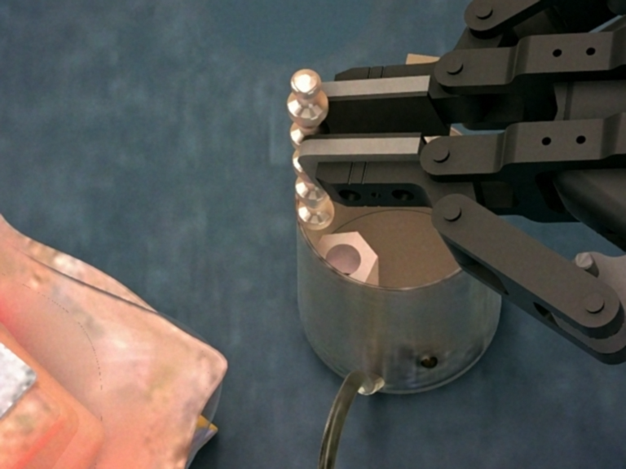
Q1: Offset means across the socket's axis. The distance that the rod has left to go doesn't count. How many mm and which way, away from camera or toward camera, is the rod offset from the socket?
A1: 4.9 mm toward the camera.
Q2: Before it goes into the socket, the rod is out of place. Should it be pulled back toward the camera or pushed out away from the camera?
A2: Pushed out
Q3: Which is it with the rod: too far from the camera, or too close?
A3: Too close to the camera, 4.9 mm.
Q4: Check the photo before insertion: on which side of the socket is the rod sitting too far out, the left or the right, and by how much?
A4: The left, 7.8 mm
